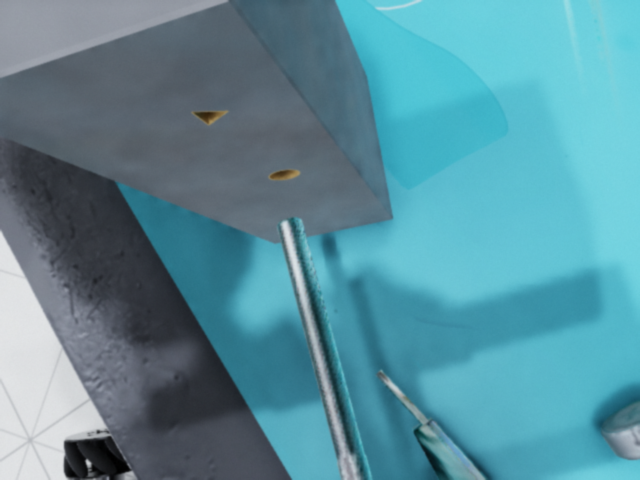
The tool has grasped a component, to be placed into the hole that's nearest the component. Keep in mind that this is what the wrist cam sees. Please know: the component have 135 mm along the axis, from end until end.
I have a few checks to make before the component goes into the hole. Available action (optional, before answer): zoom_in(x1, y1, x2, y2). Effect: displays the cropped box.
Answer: zoom_in(140, 120, 440, 420)
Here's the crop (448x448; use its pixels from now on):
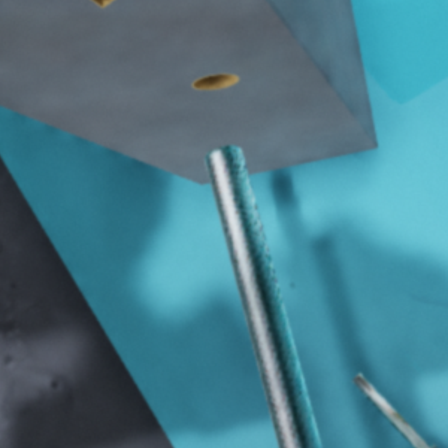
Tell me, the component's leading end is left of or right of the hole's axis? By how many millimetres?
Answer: 0 mm
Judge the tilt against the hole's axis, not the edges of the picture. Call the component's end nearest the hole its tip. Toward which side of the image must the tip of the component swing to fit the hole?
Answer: Right
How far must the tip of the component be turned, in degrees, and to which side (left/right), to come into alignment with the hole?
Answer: 6 degrees, right
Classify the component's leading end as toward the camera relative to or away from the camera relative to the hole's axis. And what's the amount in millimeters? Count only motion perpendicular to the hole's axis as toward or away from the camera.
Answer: 3 mm toward
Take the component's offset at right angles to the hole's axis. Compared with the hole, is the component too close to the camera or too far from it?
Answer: Too close
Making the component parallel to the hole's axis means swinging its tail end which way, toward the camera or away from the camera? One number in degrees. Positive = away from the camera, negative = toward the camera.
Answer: 1
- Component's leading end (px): (222, 150)
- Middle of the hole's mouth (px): (215, 82)
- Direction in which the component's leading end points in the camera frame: [-0.26, -0.94, 0.21]
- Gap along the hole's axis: 11 mm
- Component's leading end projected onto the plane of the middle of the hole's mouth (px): (211, 74)
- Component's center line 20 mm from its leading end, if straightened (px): (243, 297)
